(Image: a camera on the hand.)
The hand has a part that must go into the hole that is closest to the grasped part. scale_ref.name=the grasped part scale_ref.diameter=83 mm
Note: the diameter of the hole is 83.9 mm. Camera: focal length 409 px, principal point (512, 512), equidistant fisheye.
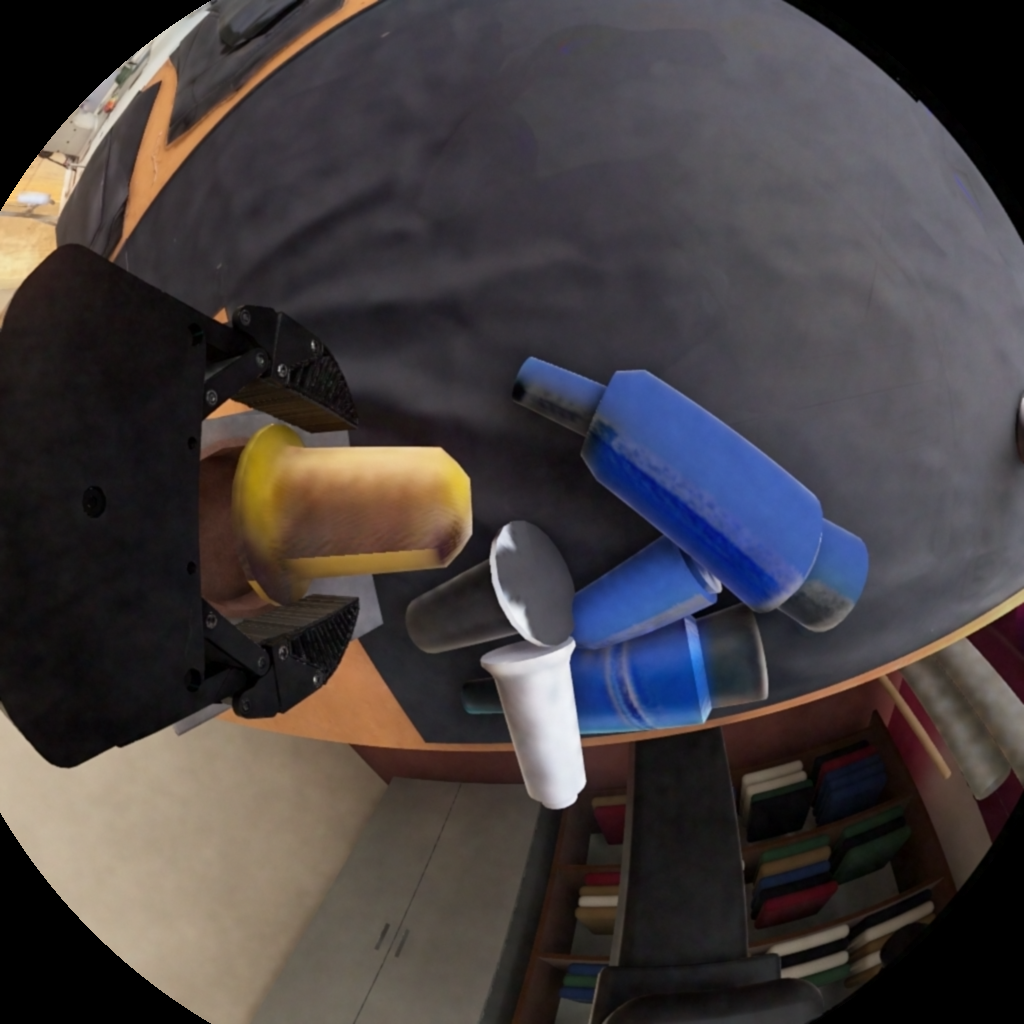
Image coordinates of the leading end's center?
(280, 514)
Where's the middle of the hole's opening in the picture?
(246, 527)
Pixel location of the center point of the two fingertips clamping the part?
(340, 513)
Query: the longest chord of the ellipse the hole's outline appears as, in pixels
164 px
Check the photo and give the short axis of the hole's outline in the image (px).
138 px
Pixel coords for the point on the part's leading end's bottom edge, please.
(287, 604)
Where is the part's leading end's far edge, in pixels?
(314, 514)
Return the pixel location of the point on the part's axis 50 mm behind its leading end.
(380, 509)
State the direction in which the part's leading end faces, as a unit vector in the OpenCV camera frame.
[-1.00, 0.05, -0.07]
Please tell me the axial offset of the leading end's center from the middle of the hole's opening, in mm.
29.6 mm
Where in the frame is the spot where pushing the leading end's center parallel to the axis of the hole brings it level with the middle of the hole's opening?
(254, 516)
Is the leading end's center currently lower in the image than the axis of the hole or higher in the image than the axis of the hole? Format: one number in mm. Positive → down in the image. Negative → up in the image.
-5.5
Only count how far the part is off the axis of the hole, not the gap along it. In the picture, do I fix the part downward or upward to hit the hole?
Fix it downward in the picture.
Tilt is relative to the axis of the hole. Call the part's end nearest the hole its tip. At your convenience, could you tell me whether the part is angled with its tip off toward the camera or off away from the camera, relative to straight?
Toward
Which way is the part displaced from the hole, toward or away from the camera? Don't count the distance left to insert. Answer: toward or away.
away
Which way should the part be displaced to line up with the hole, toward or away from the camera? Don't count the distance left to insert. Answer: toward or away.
toward
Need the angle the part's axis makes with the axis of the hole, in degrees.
32°
